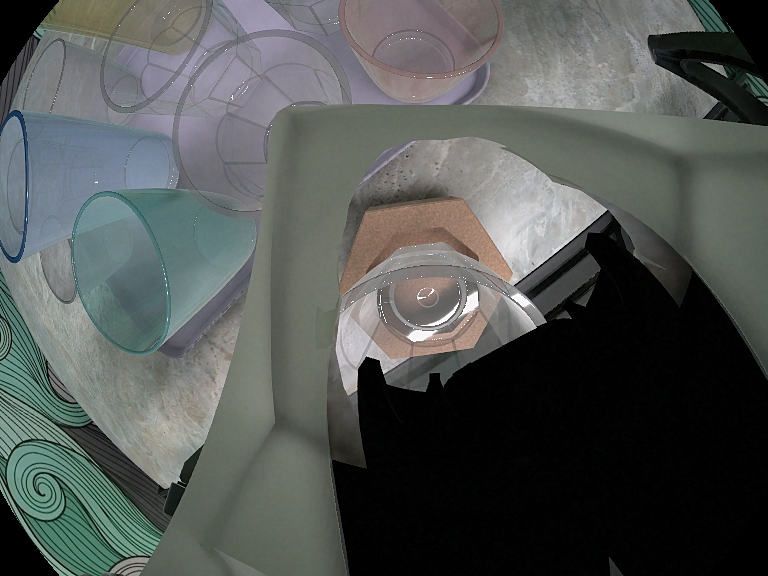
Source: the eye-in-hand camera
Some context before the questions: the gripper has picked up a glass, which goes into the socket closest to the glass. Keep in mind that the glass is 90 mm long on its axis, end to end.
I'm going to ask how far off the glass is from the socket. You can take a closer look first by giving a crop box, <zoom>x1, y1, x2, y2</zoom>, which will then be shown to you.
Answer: <zoom>290, 220, 520, 450</zoom>
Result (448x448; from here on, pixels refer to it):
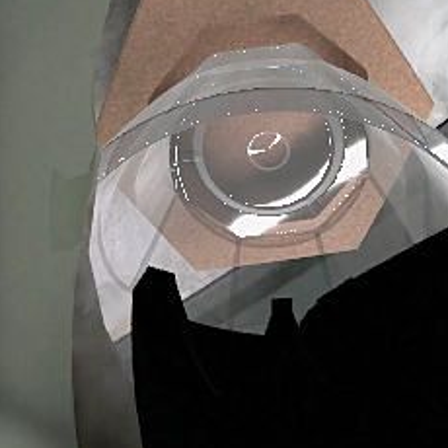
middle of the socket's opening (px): (263, 128)
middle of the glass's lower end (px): (268, 146)
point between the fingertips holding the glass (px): (274, 253)
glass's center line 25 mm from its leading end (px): (270, 179)
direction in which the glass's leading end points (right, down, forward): [0.11, -0.32, 0.94]
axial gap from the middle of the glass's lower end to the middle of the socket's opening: 6 mm
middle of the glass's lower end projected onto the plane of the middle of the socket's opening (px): (266, 139)
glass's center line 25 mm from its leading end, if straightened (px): (278, 180)

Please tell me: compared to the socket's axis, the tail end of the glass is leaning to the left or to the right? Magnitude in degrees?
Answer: 4° left

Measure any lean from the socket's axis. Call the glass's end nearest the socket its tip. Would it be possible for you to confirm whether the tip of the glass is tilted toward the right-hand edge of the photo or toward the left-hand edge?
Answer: It is tilted toward the right-hand edge.

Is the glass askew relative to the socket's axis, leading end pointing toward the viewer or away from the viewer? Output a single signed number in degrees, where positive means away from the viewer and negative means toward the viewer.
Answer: +2

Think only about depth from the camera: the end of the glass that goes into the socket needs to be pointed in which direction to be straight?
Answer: Toward the camera

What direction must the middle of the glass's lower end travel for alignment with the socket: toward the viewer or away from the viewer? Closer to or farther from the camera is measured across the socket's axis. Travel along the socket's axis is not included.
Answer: toward

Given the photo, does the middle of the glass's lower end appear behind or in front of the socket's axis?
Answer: behind
